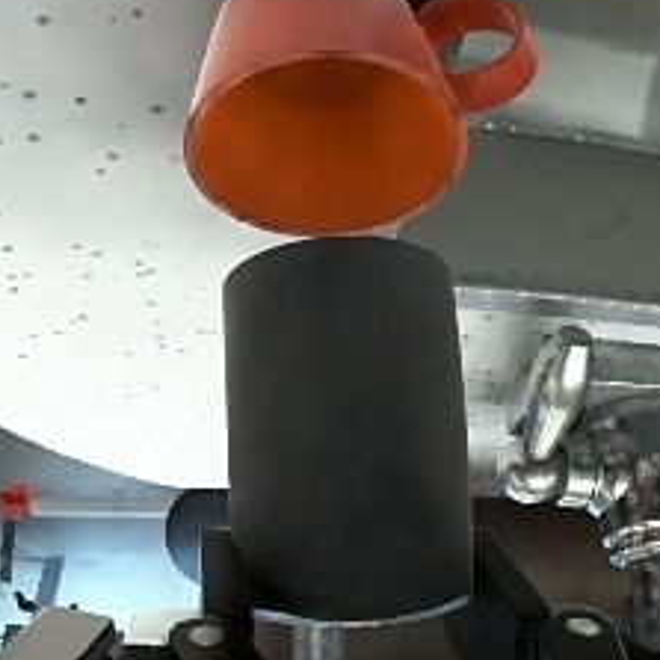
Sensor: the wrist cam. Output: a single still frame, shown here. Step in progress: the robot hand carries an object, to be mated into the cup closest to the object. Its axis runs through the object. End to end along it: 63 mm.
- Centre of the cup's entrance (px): (326, 155)
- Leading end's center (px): (337, 283)
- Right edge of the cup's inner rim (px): (458, 149)
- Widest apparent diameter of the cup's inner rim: 263 px
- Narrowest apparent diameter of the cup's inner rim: 173 px
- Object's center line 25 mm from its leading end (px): (346, 412)
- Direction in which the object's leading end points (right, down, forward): [-0.02, -0.99, 0.15]
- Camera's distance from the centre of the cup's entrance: 19.5 cm
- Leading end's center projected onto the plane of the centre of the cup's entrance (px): (327, 157)
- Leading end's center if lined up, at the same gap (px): (336, 281)
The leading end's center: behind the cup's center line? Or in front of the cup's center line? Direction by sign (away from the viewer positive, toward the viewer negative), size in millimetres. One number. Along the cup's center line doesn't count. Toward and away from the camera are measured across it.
0.7
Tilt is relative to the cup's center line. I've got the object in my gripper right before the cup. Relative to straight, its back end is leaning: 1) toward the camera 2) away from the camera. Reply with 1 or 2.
2
